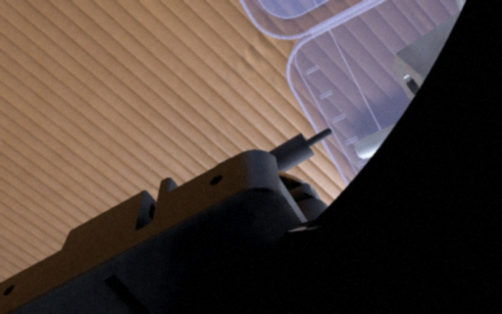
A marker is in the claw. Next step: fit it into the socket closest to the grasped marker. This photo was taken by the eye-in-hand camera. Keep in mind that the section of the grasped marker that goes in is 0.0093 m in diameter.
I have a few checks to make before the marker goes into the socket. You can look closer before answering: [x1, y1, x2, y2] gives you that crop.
[250, 30, 470, 250]
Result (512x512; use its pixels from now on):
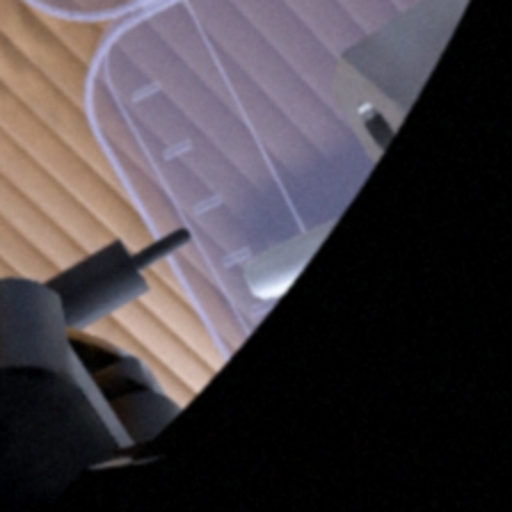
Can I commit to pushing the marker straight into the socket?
Not yet. Tilt the marker's back end 2.9° toward the bottom of the picture and 5.5° toward the viewer, pivoting on its leading end. Shift the marker 3.0 mm toward the bottom of the picture. Then guide it straight in.
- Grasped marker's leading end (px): [190, 232]
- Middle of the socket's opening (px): [380, 131]
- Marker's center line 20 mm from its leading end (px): [75, 299]
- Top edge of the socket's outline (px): [360, 101]
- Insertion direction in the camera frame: [0.84, -0.55, -0.02]
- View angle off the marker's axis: 88.1°
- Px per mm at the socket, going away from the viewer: 2.0
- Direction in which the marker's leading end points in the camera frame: [0.85, -0.51, -0.12]
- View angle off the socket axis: 73.5°
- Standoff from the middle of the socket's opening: 31.8 mm
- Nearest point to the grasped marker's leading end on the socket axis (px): [201, 248]
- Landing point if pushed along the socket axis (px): [368, 114]
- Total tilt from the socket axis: 6.2°
